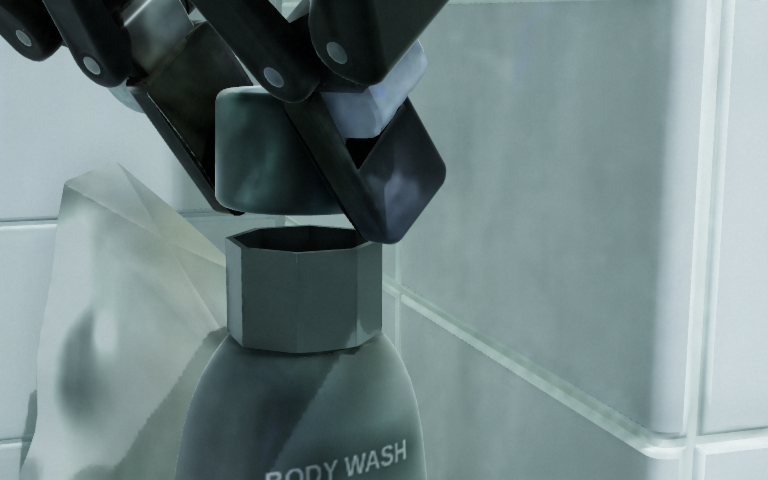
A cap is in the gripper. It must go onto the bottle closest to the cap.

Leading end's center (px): (306, 204)
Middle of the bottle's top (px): (303, 237)
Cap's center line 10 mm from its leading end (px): (306, 155)
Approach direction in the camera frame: [-0.01, 0.98, 0.18]
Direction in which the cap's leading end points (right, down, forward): [-0.02, 0.99, 0.17]
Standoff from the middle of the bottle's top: 6.6 mm
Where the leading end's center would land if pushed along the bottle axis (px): (306, 236)
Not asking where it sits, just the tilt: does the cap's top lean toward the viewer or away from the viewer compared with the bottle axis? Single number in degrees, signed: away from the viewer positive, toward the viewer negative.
+1
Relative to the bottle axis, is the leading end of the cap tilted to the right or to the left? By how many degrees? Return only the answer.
Left, 1 degree
